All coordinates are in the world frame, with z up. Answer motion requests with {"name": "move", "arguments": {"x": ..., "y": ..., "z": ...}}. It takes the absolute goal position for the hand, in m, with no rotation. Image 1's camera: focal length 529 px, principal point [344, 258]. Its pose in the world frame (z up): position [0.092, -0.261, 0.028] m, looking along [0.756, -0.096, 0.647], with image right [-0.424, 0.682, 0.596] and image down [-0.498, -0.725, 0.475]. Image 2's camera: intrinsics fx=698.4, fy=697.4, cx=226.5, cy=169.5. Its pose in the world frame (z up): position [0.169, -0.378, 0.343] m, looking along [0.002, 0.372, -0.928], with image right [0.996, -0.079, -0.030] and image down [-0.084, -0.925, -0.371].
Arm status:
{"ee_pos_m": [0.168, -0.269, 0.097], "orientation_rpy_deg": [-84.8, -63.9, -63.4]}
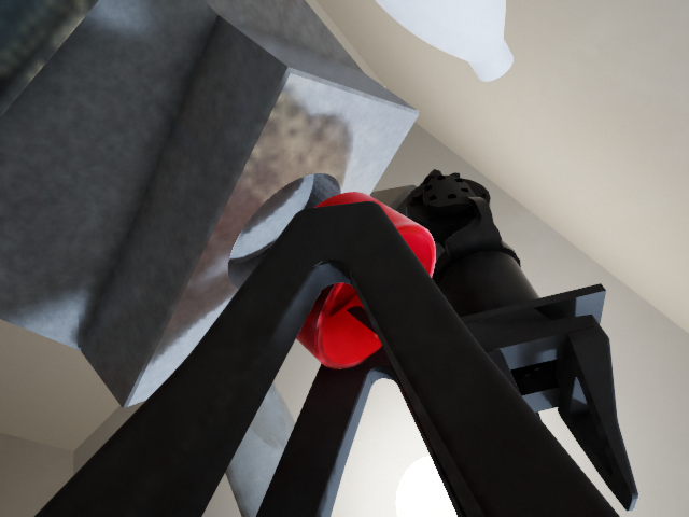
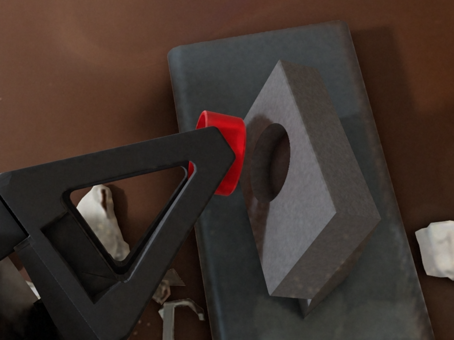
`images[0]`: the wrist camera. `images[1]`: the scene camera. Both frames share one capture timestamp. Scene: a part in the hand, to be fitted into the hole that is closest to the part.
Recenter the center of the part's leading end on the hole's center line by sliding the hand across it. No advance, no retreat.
{"name": "move", "arguments": {"x": 0.170, "y": -0.271, "z": 0.101}}

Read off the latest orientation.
[-84.8, -63.9, -63.4]
